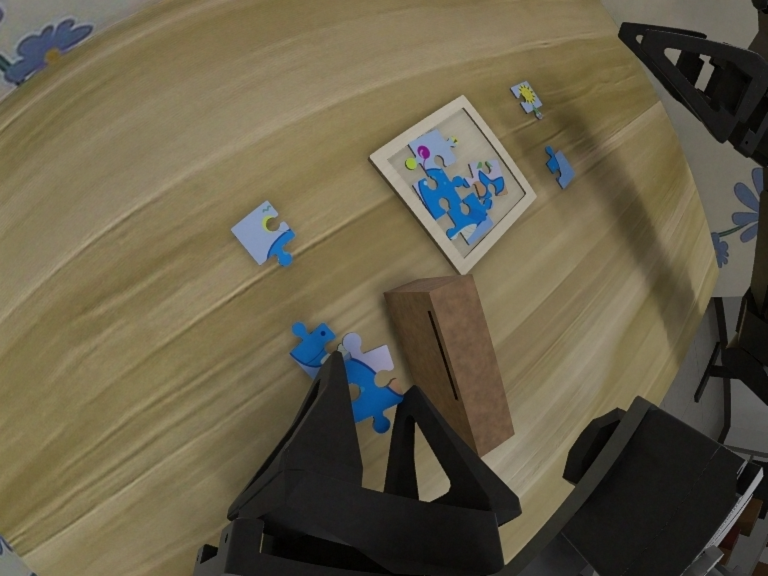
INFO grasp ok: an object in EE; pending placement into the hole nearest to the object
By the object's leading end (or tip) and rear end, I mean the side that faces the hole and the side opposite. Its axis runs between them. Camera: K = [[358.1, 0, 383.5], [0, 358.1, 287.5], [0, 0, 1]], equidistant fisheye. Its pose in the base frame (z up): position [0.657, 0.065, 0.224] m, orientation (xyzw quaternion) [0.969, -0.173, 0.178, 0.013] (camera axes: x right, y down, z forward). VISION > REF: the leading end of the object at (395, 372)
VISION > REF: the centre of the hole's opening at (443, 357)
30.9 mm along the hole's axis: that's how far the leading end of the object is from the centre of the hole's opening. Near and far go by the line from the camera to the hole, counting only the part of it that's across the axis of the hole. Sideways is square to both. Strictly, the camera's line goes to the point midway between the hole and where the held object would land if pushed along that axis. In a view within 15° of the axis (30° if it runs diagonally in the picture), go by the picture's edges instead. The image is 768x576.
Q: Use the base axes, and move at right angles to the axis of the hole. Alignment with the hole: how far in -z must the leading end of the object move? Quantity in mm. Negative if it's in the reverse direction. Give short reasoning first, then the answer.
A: Move down in the image ≈ 4.1 mm, along [0.00, -0.94, 0.34]
Move away from the camera ≈ 10.2 mm, along [0.00, -0.34, -0.94]
z: 4.1 × 0.34 + 10.2 × -0.94 = -8.2 mm
Answer: +8.2
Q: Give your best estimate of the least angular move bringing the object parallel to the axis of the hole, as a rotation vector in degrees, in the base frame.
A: [0, 0, 1]
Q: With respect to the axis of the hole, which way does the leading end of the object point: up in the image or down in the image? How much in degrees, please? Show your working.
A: Leading end at (395, 372)
20 mm back along its center line: (357, 389)
If it were straight, that would be at (357, 390)
The difference has a component of 0.7 px up in the image
At about 2.14 px/mm, that's 0.7 / 2.14 = 0.3 mm
Its rear end leans asin(0.3 / 20) = 1° that way, so its leading end points down in the image
Answer: Down, 1°
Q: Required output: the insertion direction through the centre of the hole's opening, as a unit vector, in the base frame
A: [1.00, 0.00, 0.00]
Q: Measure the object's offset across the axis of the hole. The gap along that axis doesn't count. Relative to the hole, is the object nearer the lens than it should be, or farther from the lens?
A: Nearer
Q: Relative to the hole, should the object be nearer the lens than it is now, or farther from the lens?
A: Farther
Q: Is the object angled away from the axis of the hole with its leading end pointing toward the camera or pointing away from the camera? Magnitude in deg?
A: Away, 1°
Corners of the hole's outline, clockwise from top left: (427, 310), (430, 310), (458, 401), (455, 399)
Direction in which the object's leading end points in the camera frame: [0.88, -0.32, 0.35]
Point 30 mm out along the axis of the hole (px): (395, 381)
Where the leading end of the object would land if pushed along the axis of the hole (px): (447, 347)
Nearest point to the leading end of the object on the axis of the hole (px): (393, 382)
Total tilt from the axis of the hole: 1°
